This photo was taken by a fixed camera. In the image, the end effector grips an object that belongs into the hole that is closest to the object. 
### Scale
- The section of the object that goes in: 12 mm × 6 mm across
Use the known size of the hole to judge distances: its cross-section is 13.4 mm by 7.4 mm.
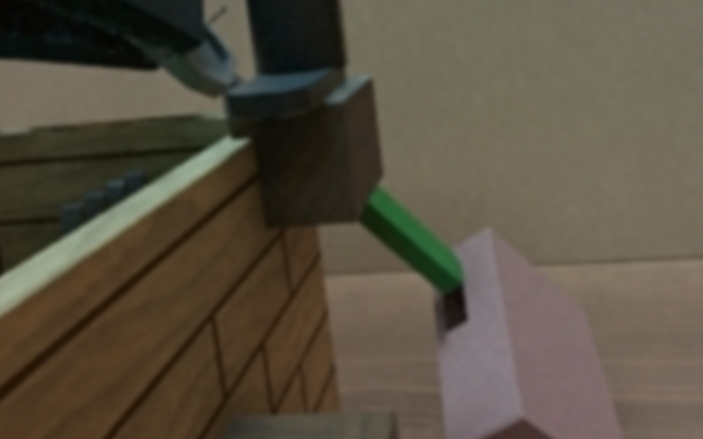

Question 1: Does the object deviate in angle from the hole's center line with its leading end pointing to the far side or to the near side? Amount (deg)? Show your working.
If it were straight, the object would be seen about 50° from end-on
It's seen about 54° from end-on
Its tail end leans 54 - 50 = 4° to the far side, so its leading end points to the near side
Answer: Near side, 4°
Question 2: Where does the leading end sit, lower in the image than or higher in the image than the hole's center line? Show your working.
Leading end at (454, 278), hole at (454, 305)
Gap along the axis ≈ 3.7 mm
Pushed straight in, it lands at (463, 284)
Its miss has a component of 21.9 px toward the top of the picture
Scale that way ≈ 3.79 px/mm
Offset = 21.9 / 3.79 = 5.8 mm
Answer: Higher
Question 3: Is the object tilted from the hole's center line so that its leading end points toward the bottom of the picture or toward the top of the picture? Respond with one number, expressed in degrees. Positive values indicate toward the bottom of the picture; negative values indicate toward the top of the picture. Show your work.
Leading end at (454, 278)
50 mm back along its center line: (326, 166)
If it were straight, that would be at (324, 177)
The difference has a component of 10.3 px toward the top of the picture
At about 4.24 px/mm, that's 10.3 / 4.24 = 2.4 mm
Its tail end leans asin(2.4 / 50) = 3° that way, so its leading end points toward the bottom of the picture
Answer: 3
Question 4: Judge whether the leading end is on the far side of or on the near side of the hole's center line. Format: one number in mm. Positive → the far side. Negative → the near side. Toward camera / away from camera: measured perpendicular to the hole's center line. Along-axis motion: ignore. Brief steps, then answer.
Leading end at (454, 278), hole at (454, 305)
Gap along the axis ≈ 3.7 mm
Pushed straight in, it lands at (463, 284)
Its miss has a component of 5.1 px to the far side
Scale that way ≈ 2.46 px/mm
Offset = 5.1 / 2.46 = 2.1 mm
Answer: 2.1
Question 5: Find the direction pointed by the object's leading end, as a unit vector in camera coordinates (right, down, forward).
[0.64, 0.66, 0.40]
